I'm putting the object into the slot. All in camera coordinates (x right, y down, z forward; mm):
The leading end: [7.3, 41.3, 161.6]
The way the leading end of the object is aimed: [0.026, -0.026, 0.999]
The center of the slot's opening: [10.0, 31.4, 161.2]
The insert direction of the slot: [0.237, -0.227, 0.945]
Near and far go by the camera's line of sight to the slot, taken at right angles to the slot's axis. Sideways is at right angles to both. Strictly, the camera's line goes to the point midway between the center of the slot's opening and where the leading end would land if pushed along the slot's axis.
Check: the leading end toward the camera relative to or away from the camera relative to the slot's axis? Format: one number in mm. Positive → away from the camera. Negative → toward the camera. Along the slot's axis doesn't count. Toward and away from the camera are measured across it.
+9.8

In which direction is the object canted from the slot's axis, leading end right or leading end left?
Left

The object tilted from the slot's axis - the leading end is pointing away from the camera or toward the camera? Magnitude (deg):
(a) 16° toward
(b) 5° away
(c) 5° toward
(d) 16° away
d
